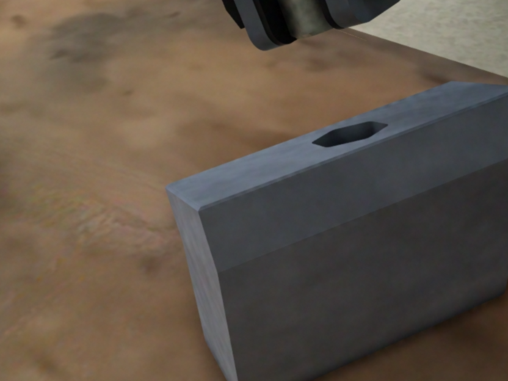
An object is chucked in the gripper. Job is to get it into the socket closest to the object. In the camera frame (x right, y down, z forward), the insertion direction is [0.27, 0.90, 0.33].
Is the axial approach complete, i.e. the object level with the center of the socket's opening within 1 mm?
No
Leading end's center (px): [328, 25]
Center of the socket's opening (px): [349, 133]
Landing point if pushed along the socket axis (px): [353, 131]
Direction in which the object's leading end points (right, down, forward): [0.38, 0.86, 0.34]
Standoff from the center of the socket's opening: 24.3 mm
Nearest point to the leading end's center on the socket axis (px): [323, 27]

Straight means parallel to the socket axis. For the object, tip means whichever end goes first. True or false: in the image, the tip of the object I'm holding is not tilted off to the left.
True

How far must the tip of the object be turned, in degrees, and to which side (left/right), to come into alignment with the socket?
6.3 degrees, left
